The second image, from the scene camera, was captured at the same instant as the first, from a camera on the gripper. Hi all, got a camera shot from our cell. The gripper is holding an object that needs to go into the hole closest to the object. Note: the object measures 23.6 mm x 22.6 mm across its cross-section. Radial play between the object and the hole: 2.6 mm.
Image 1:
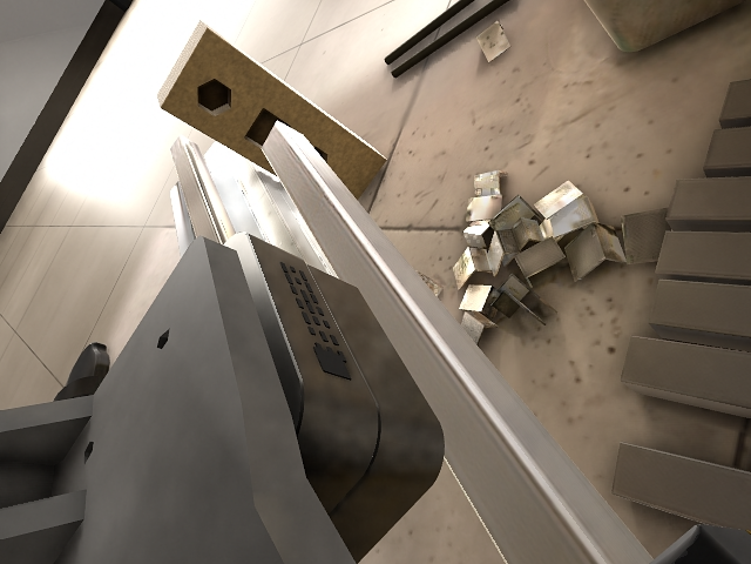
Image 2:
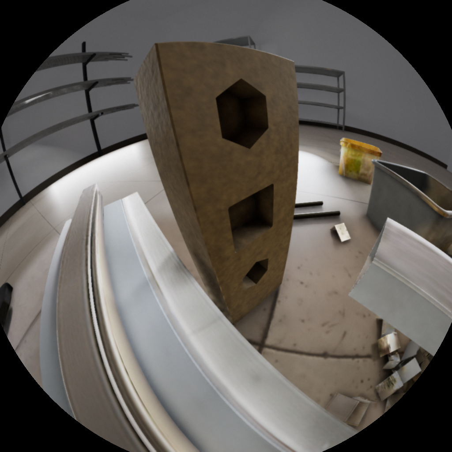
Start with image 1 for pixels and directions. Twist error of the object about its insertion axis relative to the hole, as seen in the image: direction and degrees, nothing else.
counterclockwise 5°

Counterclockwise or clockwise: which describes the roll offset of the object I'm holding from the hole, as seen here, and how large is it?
Counterclockwise, 5°.

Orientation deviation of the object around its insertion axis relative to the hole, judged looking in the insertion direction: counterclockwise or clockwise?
counterclockwise

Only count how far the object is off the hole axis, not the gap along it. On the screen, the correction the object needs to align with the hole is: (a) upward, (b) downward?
(b) downward
